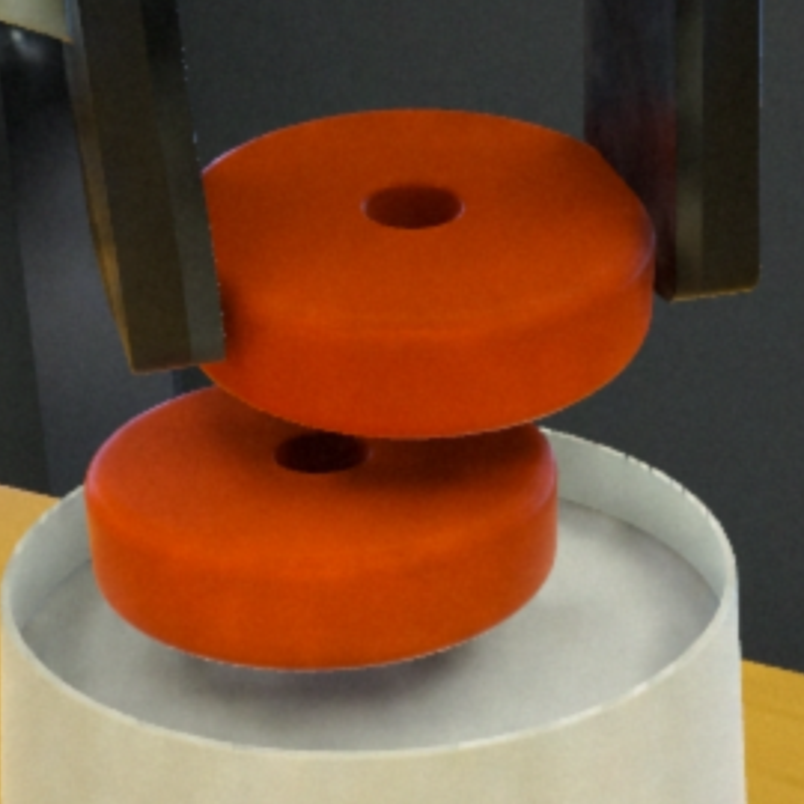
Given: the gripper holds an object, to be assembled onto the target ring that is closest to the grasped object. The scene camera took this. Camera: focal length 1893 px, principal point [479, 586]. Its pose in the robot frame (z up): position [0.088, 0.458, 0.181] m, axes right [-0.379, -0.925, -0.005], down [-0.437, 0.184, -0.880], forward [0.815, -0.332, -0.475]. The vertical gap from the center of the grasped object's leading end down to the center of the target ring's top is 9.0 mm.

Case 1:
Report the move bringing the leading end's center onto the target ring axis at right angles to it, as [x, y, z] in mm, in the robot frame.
[-2.6, 9.0, 0.0]
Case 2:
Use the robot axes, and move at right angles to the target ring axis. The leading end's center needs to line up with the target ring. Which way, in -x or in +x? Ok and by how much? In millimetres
-x, 3 mm
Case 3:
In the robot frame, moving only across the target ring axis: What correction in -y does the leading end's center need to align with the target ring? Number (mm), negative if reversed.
-9
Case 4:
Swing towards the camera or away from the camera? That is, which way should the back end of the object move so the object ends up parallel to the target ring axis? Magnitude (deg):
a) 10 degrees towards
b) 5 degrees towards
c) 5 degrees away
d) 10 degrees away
d
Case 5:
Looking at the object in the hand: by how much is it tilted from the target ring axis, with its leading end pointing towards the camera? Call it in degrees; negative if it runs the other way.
-10
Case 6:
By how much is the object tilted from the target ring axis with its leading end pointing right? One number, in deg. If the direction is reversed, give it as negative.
0
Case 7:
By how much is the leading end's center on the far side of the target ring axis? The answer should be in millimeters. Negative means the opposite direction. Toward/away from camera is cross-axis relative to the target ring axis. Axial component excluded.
5
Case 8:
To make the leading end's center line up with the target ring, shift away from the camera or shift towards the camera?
Towards
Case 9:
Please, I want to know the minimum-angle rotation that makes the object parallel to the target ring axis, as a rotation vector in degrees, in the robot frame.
[3, 9, 0]
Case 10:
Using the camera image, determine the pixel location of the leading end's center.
[414, 316]
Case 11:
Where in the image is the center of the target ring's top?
[322, 450]
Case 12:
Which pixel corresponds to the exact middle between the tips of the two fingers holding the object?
[420, 311]
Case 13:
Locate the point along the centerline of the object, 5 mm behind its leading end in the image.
[413, 260]
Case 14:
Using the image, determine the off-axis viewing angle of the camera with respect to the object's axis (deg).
60 degrees
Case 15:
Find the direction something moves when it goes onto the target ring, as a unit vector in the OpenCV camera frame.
[0.01, 0.88, 0.47]
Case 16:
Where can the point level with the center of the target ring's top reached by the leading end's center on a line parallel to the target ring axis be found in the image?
[417, 420]
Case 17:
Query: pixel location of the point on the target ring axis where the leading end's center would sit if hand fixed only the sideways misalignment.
[317, 343]
